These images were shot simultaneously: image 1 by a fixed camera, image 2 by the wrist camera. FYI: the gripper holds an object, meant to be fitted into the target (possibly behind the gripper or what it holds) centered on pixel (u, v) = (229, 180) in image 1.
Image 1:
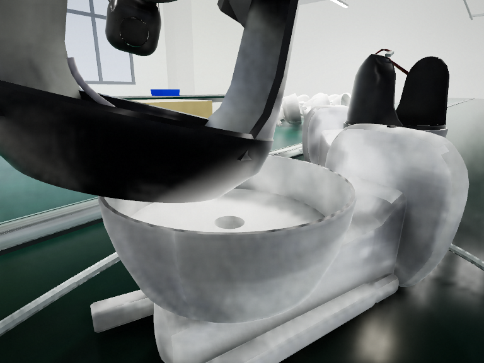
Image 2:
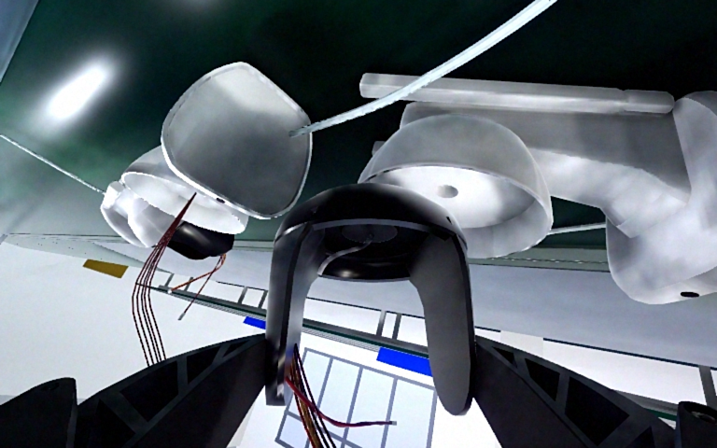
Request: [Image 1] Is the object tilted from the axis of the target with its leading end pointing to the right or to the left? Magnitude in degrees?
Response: Left, 13.5 degrees

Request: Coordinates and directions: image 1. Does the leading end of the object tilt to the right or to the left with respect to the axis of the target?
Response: Left

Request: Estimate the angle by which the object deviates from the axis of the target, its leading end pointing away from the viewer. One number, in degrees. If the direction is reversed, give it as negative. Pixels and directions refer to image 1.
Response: -2.5

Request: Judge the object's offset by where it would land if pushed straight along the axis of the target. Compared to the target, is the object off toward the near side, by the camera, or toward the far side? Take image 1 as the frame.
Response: Toward the near side, 7 mm.
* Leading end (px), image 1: [131, 169]
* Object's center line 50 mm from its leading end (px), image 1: [157, 5]
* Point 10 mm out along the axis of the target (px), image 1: [229, 154]
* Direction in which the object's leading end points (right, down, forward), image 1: [-0.22, 0.95, 0.20]
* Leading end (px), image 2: [369, 219]
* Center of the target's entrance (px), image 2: [441, 221]
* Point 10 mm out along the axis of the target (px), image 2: [438, 239]
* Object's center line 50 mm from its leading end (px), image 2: [368, 326]
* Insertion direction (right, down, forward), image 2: [0.26, -0.87, 0.42]
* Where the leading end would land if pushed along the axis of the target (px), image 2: [373, 206]
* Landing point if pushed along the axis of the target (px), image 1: [133, 191]
